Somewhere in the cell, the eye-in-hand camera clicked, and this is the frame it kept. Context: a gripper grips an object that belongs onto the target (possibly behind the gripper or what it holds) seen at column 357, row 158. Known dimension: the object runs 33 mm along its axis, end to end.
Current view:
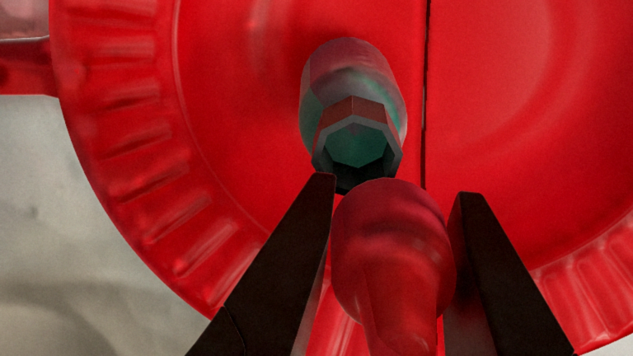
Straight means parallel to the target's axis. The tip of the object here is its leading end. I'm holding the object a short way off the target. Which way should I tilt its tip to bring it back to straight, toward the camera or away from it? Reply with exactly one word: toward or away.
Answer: away

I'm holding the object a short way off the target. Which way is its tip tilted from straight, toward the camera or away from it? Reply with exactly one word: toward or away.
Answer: toward

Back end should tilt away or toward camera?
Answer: toward

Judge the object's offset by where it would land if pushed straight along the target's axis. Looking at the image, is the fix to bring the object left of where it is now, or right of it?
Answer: The fix is to bring it left.

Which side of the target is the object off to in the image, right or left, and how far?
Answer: Right, 4 mm

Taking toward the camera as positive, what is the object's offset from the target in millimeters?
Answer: -11 mm

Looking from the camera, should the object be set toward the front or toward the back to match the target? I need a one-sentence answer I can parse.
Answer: It should be set toward the front.

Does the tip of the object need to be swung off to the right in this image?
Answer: No.

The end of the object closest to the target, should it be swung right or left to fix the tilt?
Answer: It should be swung left.

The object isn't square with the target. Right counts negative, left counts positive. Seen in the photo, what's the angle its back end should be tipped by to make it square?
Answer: -2.3°
